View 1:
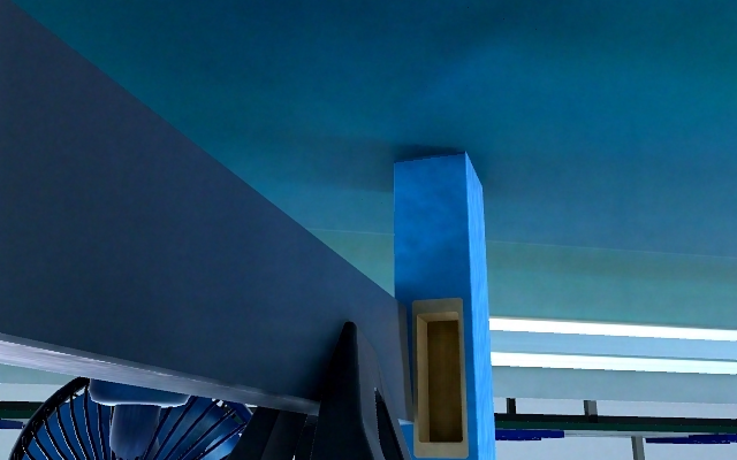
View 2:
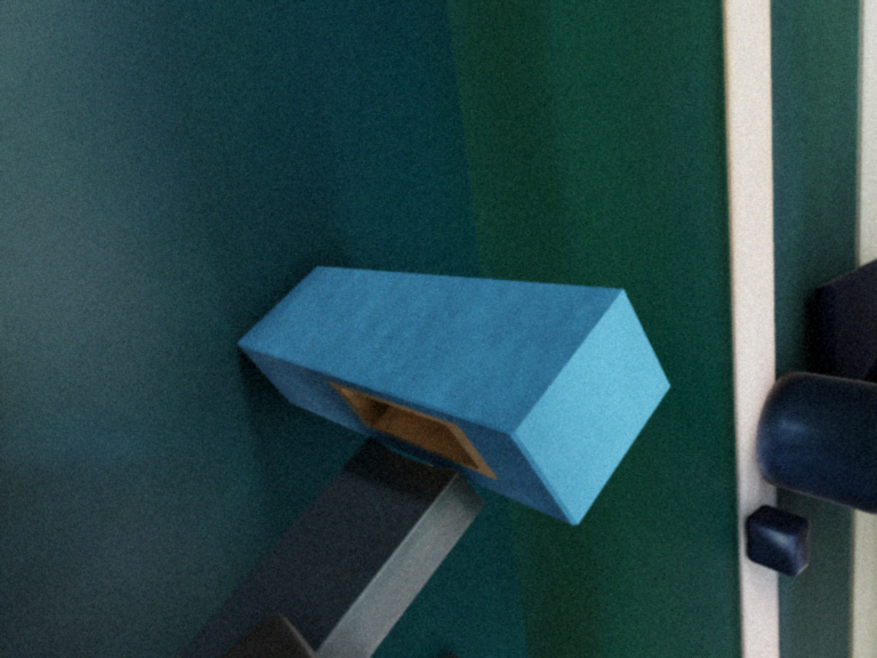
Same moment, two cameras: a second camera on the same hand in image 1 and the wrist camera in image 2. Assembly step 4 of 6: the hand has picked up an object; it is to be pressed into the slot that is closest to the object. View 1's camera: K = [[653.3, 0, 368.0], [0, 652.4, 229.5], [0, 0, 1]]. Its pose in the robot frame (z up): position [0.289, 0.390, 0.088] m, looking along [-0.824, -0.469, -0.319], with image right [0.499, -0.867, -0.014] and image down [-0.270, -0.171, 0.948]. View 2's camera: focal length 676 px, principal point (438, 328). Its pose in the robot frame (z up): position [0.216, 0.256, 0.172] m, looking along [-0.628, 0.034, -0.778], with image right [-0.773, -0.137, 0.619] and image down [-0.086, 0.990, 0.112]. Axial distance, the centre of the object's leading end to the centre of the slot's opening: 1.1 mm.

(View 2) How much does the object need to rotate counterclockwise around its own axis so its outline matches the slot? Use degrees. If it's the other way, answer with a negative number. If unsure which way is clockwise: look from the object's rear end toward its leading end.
-4
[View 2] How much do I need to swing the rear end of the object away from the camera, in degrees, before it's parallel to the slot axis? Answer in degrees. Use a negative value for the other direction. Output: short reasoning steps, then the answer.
If it were straight, the object would be seen about 77° from end-on
It's seen about 78° from end-on
Its rear end leans 78 - 77 = 1° away from the camera, so its leading end points towards the camera
=> -1
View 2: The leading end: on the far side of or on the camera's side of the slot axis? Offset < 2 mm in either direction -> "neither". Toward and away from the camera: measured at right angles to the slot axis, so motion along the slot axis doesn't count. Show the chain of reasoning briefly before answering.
View 2: leading end at (423, 466), slot at (404, 425)
View 1: leading end at (393, 364), slot at (438, 375)
Let g be the gap along the axis, d the offset away from view 2's camera, and s the offset to the right in view 2
s ≈ 8.2 mm
In view 2 it looks 3.7 mm out along the axis: 0.97 g + 0.26 d - 0.01 s = 3.7
In view 1 it looks 12.8 mm out along the axis: 0.25 g + 0.87 d + 0.44 s = 12.8
Solving: g = 1.2 mm, d = 10.2 mm
=> Far side
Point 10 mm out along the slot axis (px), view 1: (430, 371)
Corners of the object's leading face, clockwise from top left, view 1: (374, 310), (406, 305), (414, 424), (380, 426)
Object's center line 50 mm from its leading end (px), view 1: (326, 333)
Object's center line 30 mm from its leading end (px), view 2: (324, 587)
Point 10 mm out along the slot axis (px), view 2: (370, 464)
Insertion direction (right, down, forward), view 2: [0.61, -0.69, 0.39]
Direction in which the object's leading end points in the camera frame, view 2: [0.62, -0.69, 0.37]
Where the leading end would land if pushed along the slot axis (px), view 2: (427, 462)
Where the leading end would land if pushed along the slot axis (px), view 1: (395, 365)
